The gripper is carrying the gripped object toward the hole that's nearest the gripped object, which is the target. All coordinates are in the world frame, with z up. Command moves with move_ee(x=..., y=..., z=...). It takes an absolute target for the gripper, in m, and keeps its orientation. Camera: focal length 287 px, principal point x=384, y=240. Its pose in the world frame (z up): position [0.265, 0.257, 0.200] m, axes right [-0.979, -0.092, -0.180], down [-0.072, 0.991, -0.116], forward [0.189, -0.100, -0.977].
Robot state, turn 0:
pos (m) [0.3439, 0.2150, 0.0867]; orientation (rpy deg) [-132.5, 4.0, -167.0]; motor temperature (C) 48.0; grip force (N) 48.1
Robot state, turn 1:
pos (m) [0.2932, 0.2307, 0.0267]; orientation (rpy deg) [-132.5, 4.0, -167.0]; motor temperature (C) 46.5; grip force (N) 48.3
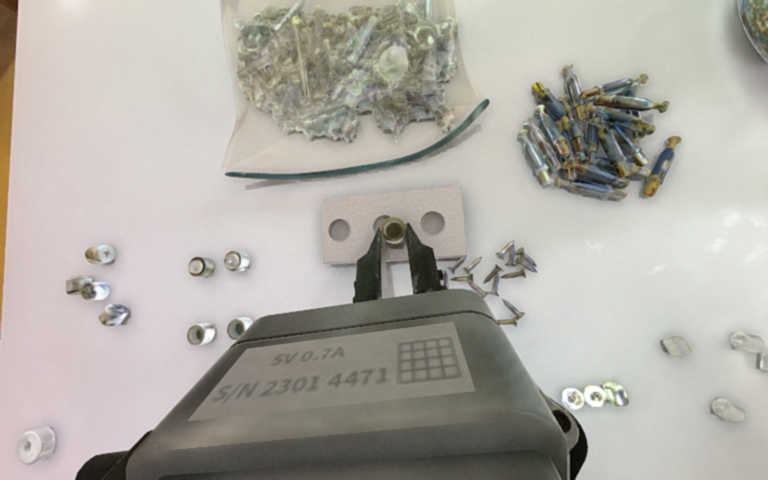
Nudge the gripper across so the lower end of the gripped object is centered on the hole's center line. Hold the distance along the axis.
move_ee(x=0.3023, y=0.2260, z=0.0267)

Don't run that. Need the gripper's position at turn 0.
[0.3439, 0.2150, 0.0867]
